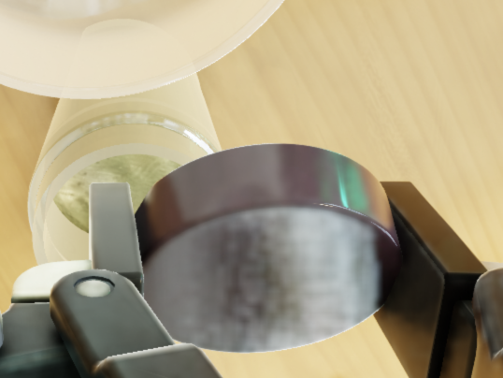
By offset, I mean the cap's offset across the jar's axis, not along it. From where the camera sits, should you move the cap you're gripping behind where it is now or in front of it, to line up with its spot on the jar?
Behind

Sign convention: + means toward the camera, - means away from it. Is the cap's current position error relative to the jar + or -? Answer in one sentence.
The error is +.

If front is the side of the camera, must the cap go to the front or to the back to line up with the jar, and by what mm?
To the back, 3.2 mm.

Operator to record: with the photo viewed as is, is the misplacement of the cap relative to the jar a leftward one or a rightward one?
Rightward

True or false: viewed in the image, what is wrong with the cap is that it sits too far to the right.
True

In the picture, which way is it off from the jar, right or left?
right

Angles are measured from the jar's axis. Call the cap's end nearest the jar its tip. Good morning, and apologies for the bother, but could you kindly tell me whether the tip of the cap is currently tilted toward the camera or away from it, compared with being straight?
Toward

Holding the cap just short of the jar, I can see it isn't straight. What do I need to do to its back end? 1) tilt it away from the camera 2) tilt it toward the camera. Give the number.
2

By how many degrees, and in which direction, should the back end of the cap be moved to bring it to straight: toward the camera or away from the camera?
25°, toward the camera
